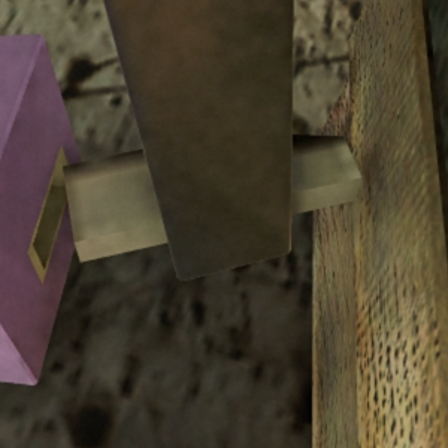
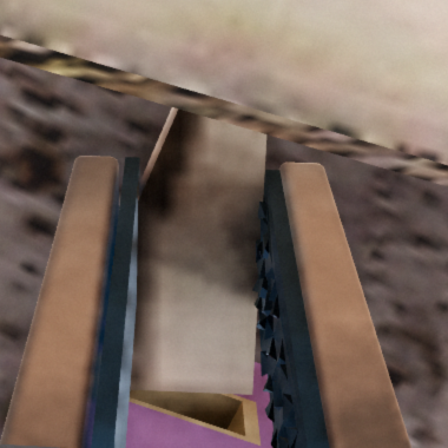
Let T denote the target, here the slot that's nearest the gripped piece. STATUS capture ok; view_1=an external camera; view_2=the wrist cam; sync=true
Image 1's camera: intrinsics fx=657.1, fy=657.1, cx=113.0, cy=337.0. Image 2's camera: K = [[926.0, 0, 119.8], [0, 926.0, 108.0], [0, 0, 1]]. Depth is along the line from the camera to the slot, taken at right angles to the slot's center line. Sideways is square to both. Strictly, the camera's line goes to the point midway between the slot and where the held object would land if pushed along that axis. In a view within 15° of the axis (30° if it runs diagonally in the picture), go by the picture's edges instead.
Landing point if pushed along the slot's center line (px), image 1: [52, 212]
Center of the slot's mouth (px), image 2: [183, 398]
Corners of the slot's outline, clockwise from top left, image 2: [124, 361], [242, 401], [245, 436], [121, 394]
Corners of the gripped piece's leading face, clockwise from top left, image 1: [62, 166], [68, 187], [80, 262], [74, 242]
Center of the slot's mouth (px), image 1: [52, 213]
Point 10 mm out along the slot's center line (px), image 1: [105, 216]
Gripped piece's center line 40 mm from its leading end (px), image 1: [290, 165]
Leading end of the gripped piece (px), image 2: [190, 379]
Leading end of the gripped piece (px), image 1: [71, 213]
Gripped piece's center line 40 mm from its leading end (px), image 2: [200, 134]
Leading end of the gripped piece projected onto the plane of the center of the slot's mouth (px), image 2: [182, 397]
